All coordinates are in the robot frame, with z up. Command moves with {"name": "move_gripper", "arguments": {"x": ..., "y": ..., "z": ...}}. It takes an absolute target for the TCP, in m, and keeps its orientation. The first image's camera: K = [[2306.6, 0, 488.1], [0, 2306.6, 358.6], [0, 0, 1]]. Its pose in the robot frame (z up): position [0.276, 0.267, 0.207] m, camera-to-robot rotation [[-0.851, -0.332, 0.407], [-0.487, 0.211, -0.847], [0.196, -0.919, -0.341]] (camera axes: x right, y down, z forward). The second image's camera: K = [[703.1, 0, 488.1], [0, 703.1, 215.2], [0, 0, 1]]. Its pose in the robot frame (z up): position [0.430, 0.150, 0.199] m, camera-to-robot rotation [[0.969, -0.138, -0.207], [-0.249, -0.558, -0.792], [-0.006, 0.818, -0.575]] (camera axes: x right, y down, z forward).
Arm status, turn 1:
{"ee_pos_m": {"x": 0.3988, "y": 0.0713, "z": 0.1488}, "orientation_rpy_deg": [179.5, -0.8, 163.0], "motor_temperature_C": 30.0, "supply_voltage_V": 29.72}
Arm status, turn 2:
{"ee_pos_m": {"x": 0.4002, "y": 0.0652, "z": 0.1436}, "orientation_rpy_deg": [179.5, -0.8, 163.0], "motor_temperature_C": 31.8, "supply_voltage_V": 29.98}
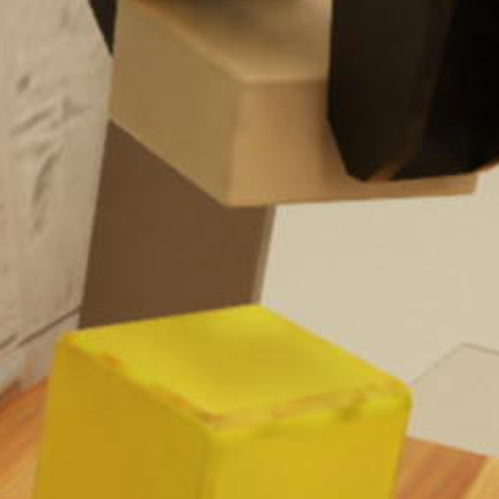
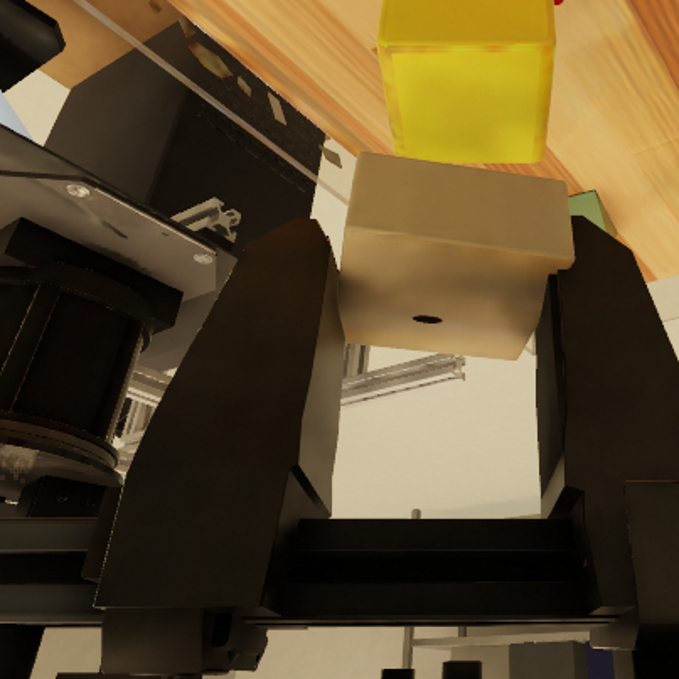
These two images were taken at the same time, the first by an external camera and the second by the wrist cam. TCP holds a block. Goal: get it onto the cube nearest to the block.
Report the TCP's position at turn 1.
{"x": 0.3988, "y": 0.0713, "z": 0.1488}
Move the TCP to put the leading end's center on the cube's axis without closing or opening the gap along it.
{"name": "move_gripper", "arguments": {"x": 0.4027, "y": 0.0642, "z": 0.1436}}
